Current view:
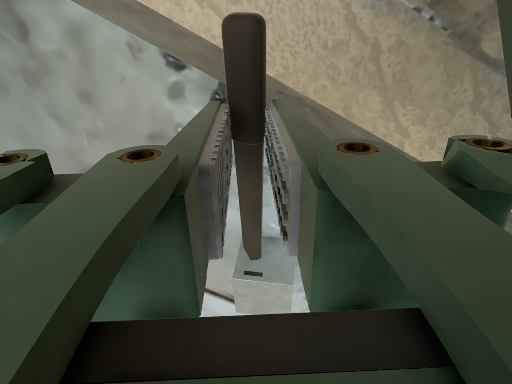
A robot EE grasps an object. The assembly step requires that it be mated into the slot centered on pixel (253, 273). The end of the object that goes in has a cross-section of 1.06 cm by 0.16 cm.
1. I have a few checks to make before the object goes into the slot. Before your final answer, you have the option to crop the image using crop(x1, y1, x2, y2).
crop(180, 220, 310, 350)
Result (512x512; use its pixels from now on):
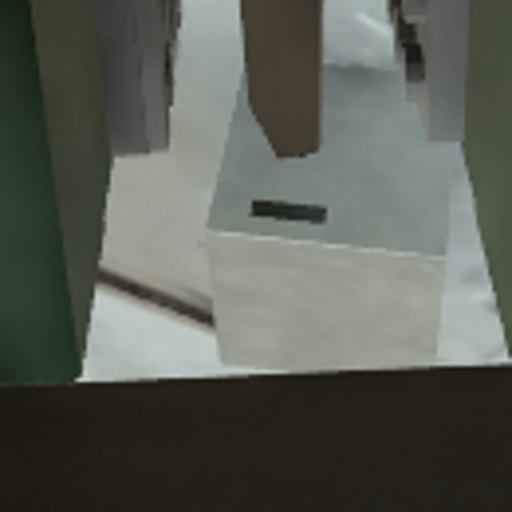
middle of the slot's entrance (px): [288, 211]
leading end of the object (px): [285, 157]
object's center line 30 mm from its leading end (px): [279, 6]
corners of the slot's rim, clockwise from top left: [253, 199], [327, 207], [324, 224], [249, 215]
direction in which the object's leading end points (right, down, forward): [0.02, 0.78, 0.63]
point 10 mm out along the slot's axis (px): [286, 173]
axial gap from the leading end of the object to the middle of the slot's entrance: 2.7 cm
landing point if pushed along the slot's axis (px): [290, 265]
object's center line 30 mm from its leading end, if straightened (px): [279, 9]
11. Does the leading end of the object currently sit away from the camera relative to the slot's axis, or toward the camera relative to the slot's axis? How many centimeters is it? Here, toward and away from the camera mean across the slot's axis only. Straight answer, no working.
toward, 1.0 cm
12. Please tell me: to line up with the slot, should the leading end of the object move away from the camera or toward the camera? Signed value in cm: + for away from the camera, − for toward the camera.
1.0
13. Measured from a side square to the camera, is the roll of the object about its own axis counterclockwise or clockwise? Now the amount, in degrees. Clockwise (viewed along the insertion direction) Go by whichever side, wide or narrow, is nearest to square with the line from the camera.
clockwise, 21°
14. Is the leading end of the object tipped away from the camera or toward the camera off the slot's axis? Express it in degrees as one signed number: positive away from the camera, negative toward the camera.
-1
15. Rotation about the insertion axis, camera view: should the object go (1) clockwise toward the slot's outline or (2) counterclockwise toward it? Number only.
2
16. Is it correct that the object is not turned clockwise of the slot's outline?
No
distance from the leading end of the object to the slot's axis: 1.0 cm
